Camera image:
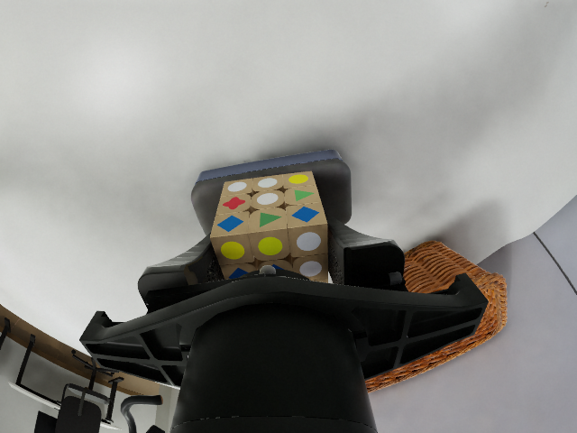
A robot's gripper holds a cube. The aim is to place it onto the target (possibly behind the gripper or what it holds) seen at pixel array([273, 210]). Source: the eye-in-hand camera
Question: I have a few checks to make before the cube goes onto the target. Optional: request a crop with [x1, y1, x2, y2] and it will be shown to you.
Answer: [160, 70, 450, 360]
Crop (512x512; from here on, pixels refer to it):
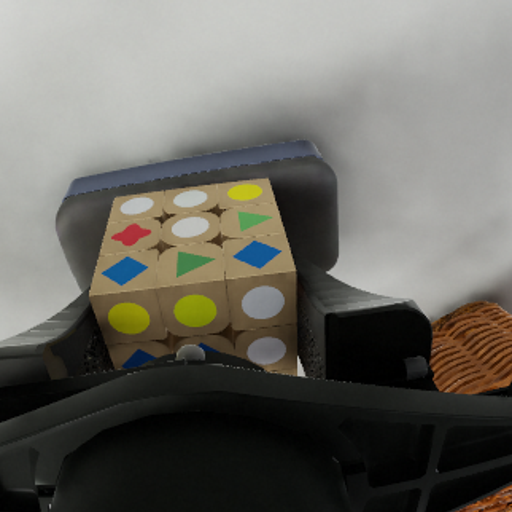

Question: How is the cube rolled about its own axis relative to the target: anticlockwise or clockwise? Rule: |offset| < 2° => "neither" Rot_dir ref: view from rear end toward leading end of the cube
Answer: Clockwise

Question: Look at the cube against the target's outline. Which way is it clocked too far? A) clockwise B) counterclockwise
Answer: A

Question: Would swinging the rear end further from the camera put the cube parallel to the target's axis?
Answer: Yes

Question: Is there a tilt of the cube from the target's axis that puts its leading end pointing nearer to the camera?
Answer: No

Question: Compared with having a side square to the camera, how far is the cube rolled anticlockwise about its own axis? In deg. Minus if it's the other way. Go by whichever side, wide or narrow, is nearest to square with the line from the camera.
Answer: +7

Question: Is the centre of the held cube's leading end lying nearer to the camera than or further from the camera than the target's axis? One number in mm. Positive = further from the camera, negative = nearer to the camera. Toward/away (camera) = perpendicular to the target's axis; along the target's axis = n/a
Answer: -2.5

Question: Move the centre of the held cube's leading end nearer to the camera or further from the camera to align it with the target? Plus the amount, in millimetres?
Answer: 2.5 mm further

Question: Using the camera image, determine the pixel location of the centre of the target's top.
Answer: [200, 247]

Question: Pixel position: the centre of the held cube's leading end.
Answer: [200, 251]

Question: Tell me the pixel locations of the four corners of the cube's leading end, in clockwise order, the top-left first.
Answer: [114, 196], [268, 177], [276, 298], [144, 313]

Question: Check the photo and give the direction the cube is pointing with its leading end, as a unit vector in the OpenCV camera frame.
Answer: [-0.05, -0.57, 0.82]

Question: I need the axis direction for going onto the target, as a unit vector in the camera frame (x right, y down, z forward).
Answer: [-0.07, -0.64, 0.77]

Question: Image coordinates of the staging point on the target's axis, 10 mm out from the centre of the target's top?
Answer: [200, 263]

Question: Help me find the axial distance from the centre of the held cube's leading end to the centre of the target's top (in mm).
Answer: 5.6

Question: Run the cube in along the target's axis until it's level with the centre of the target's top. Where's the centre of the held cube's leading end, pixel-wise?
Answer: [200, 242]

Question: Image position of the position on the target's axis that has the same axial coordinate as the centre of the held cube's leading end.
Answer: [200, 256]

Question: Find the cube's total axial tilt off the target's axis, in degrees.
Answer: 5
